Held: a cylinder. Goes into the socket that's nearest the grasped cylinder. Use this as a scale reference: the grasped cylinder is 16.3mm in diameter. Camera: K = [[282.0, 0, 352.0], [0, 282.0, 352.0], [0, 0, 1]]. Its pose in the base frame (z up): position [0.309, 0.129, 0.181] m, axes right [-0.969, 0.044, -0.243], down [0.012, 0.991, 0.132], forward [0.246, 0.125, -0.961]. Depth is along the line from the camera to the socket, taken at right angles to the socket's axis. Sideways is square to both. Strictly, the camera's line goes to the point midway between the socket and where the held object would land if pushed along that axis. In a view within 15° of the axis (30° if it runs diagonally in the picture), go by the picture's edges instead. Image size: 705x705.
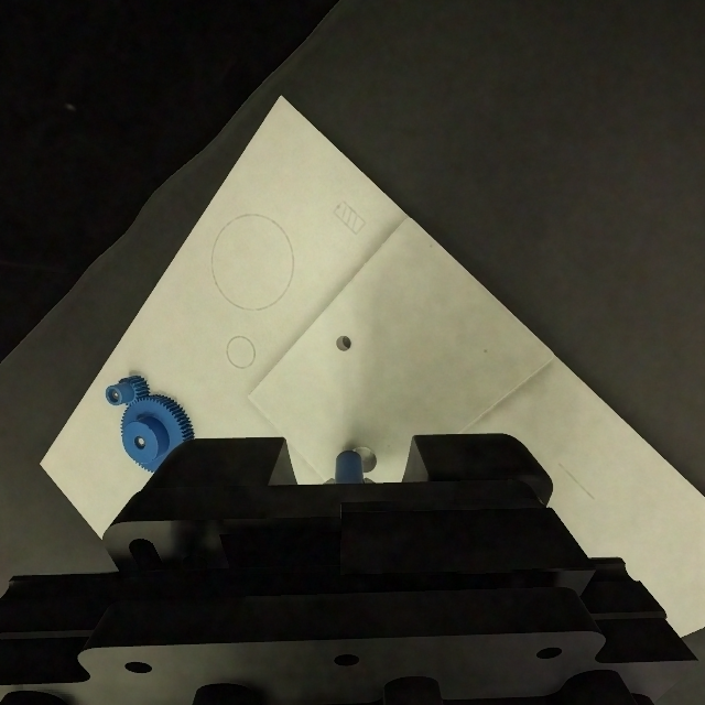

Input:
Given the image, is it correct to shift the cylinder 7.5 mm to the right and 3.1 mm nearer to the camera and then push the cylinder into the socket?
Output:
No. Swing the cylinder's back end 17° to the left, pivoting on its leading end. Then make that move, and slide it straight in.
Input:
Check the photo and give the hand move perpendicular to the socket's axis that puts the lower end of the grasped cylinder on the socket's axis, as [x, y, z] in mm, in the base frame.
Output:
[-8.1, 0.3, 0.0]
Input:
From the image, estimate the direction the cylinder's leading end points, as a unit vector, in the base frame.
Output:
[0.26, -0.15, -0.96]
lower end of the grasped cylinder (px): (348, 461)
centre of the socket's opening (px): (362, 459)
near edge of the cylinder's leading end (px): (353, 450)
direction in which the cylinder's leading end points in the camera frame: [-0.02, -0.27, 0.96]
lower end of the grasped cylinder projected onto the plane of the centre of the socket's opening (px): (350, 458)
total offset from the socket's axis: 8.1 mm
